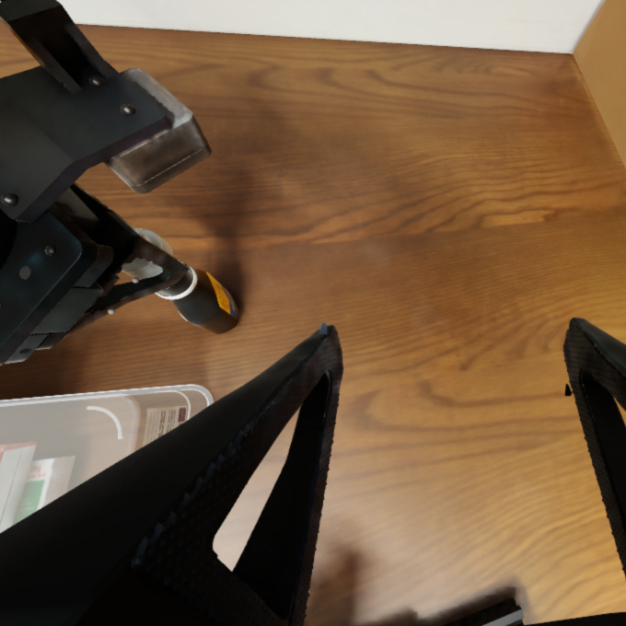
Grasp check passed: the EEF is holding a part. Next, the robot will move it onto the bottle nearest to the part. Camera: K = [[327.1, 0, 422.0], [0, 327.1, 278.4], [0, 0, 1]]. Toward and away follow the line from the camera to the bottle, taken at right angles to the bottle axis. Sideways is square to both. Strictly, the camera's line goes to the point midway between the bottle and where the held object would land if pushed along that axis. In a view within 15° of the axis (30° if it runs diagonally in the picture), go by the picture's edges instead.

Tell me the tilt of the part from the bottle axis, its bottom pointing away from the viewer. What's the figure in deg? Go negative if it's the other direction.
-1

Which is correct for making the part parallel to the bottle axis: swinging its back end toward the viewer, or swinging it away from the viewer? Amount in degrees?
Toward, 1°
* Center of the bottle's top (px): (164,273)
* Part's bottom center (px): (147,257)
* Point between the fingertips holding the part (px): (163,262)
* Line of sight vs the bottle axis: 33°
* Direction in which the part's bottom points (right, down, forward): [-0.19, 0.34, 0.92]
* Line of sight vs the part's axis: 36°
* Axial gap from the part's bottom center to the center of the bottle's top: 26.6 mm
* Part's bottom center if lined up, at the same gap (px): (143,259)
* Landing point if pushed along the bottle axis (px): (167,271)
